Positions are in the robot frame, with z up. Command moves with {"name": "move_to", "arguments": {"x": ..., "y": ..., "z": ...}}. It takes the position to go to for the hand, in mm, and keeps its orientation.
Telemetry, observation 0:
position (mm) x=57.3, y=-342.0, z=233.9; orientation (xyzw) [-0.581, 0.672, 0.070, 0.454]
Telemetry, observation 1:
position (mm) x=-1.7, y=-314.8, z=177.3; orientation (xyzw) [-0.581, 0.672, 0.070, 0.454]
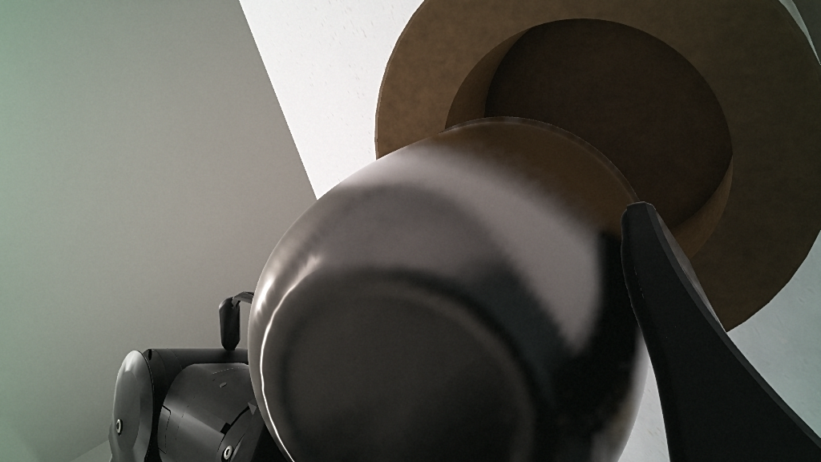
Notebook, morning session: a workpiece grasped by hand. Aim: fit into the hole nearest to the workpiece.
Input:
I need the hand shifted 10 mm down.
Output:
{"name": "move_to", "arguments": {"x": -1.7, "y": -314.8, "z": 167.3}}
